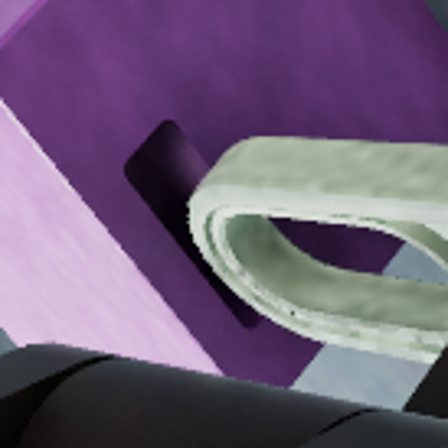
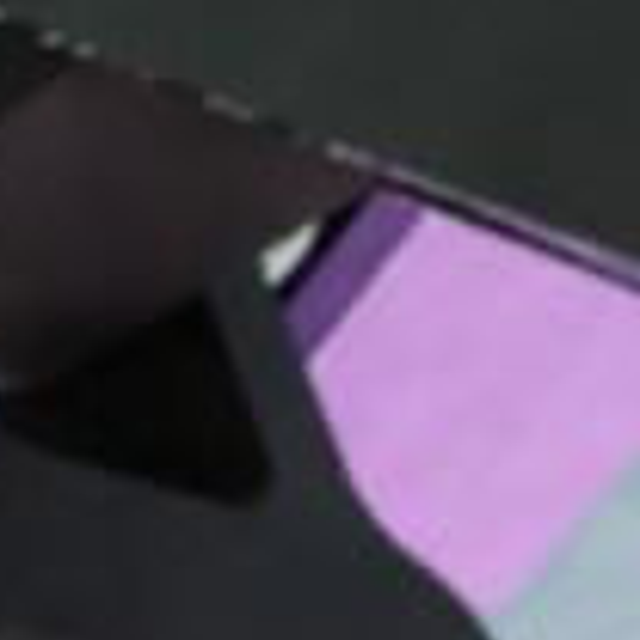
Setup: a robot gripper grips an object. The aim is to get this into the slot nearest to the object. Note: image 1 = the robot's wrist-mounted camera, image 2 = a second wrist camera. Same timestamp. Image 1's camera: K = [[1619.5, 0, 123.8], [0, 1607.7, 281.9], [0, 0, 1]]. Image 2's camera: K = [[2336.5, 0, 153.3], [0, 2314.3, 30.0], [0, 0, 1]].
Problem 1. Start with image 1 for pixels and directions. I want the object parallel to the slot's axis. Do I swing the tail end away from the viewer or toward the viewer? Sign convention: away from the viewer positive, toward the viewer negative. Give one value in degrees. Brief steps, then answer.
If it were straight, the object would be seen about 37° from end-on
It's seen about 45° from end-on
Its tail end leans 45 - 37 = 8° away from the viewer, so its leading end points toward the viewer
So: -8
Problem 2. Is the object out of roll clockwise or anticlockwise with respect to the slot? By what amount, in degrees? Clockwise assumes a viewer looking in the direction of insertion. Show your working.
Across its leading end, its midline runs from (199, 257) to (240, 206)
Matched to the slot, that would run from (199, 257) to (240, 206)
So it's rolled about 0°
So: 0 degrees
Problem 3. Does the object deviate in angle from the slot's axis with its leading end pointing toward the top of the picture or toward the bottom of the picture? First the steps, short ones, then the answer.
Leading end at (219, 231)
20 mm back along its center line: (387, 254)
If it were straight, that would be at (365, 235)
The difference has a component of 17.8 px toward the bottom of the picture
At about 12.05 px/mm, that's 17.8 / 12.05 = 1.5 mm
Its tail end leans asin(1.5 / 20) = 4° that way, so its leading end points toward the top of the picture
So: up
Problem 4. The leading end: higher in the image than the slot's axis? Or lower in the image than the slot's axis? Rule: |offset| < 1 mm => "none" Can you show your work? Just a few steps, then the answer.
Leading end at (219, 231), slot at (210, 226)
Gap along the axis ≈ 1.4 mm
Pushed straight in, it lands at (210, 231)
Its miss has a component of 5.1 px toward the bottom of the picture
Scale that way ≈ 10.69 px/mm
Offset = 5.1 / 10.69 = 0.5 mm
So: none
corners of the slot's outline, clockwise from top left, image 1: (169, 113), (294, 280), (249, 335), (118, 169)
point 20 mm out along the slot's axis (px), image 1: (353, 229)
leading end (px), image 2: (271, 244)
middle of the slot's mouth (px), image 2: (281, 248)
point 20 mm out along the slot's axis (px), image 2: (55, 208)
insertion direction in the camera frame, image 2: [0.77, 0.19, 0.61]
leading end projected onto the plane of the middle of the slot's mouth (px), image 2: (286, 246)
